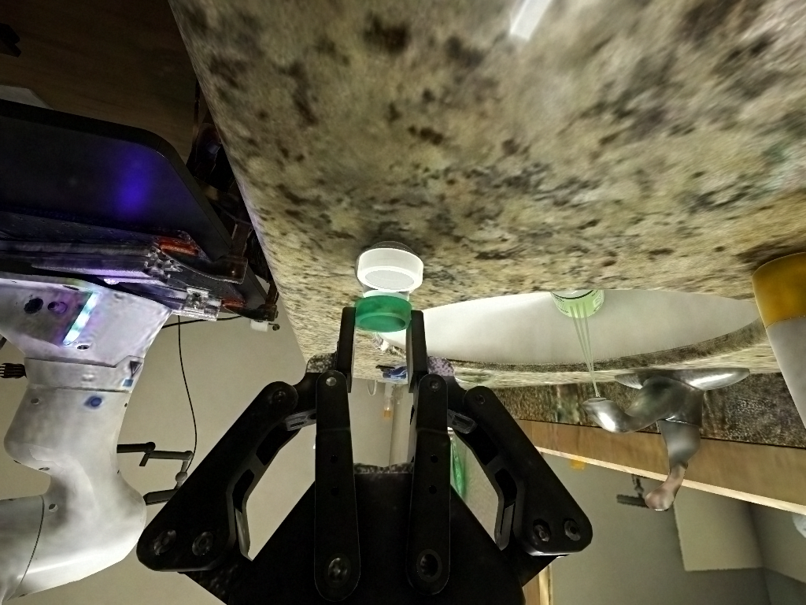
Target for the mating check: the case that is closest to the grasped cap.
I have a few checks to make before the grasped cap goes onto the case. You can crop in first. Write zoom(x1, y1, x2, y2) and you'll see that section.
zoom(310, 240, 420, 350)
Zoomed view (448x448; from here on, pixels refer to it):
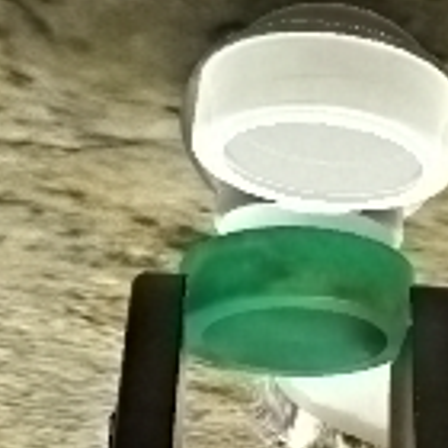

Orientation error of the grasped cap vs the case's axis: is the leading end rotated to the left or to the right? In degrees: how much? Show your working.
Leading end at (297, 275)
10 mm back along its center line: (295, 348)
If it were straight, that would be at (289, 350)
The difference has a component of 5.7 px to the right
At about 7.88 px/mm, that's 5.7 / 7.88 = 0.7 mm
Its tail end leans asin(0.7 / 10) = 4° that way, so its leading end points to the left
Answer: Left, 4°

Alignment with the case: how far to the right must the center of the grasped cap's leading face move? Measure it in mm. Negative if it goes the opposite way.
0.8

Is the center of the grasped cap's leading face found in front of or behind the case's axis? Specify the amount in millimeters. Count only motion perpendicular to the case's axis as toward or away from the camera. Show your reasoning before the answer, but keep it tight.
Leading end at (297, 275), case at (307, 234)
Gap along the axis ≈ 9.9 mm
Pushed straight on, it lands at (305, 203)
Its miss has a component of 30.4 px toward the viewer
Scale that way ≈ 2.46 px/mm
Offset = 30.4 / 2.46 = 12.4 mm
Answer: In front, 12.4 mm

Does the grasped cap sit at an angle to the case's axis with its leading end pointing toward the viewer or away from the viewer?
Away

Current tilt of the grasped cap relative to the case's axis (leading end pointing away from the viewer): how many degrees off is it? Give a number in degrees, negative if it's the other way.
6

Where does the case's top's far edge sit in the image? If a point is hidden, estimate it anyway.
(304, 263)

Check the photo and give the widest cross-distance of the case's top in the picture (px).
189 px

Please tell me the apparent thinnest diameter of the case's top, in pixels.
62 px

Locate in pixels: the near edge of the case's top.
(311, 201)

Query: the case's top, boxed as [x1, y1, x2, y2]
[213, 199, 400, 264]

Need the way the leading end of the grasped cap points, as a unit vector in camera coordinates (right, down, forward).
[0.00, -0.91, 0.40]

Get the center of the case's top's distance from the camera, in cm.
17.8 cm
